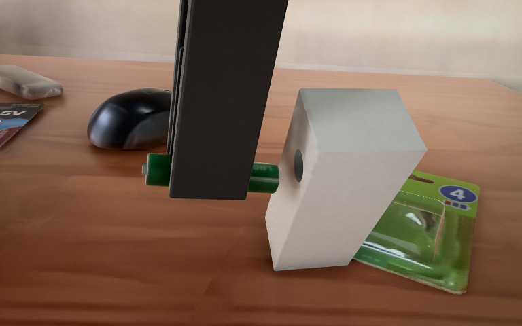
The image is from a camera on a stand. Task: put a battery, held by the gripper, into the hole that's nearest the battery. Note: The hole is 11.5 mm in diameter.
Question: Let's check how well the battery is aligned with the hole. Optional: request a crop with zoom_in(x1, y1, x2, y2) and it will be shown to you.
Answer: zoom_in(220, 100, 330, 210)
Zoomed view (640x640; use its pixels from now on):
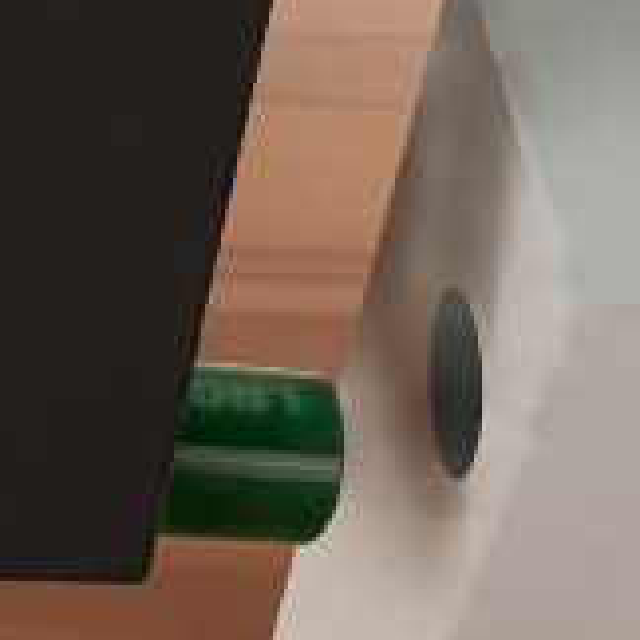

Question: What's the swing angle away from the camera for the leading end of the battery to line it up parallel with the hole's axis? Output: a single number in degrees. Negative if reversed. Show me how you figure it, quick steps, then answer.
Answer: If it were straight, the battery would be seen about 77° from end-on
It's seen about 69° from end-on
Its back end leans 77 - 69 = 8° closer to the camera, so its leading end points farther from the camera
Answer: -8

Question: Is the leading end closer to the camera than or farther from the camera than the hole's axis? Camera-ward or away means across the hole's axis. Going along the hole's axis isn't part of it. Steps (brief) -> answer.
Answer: Leading end at (316, 459), hole at (454, 383)
Gap along the axis ≈ 8.0 mm
Pushed straight in, it lands at (444, 455)
Its miss has a component of 12.0 px farther from the camera
Scale that way ≈ 4.62 px/mm
Offset = 12.0 / 4.62 = 2.6 mm
Answer: Farther
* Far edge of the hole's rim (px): (428, 385)
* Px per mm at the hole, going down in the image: 16.8
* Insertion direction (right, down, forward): [0.98, -0.03, 0.19]
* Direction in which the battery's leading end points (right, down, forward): [0.94, 0.08, 0.32]
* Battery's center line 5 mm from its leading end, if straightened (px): (235, 462)
